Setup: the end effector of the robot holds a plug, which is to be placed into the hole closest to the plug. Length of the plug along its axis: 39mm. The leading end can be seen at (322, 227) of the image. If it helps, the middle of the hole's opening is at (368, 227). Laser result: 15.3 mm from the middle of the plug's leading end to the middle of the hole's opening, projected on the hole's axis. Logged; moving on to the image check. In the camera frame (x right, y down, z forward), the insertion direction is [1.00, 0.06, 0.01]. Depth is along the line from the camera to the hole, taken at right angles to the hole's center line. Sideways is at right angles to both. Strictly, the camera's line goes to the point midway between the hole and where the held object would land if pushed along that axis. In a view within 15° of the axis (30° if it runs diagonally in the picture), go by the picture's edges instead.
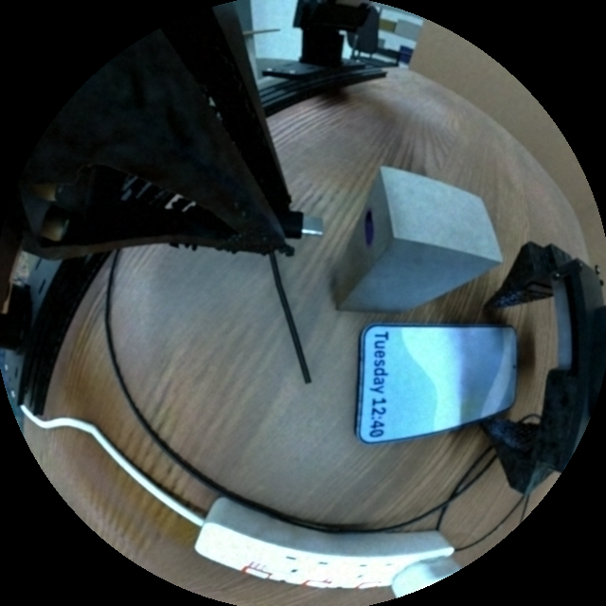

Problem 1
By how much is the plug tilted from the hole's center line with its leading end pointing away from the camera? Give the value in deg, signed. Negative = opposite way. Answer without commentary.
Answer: 3
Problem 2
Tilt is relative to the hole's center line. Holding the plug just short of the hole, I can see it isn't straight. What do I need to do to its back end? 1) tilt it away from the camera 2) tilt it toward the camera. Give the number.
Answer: 1
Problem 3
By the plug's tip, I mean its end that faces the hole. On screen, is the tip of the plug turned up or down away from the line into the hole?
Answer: down
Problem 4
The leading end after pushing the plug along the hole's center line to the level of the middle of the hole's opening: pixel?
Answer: (361, 231)
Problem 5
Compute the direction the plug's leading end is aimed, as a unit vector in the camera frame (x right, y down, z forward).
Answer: [0.99, 0.07, 0.08]
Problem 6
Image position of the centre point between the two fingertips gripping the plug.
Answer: (273, 223)
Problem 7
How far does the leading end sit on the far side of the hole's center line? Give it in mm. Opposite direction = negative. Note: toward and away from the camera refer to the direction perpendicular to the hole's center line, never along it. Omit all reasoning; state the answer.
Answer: 9
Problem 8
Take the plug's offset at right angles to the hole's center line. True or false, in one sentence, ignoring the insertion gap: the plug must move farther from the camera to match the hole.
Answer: False, it must not move farther from the camera.
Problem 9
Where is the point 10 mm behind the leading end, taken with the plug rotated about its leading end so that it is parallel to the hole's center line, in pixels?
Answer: (296, 225)
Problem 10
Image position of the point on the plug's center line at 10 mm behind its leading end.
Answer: (296, 224)
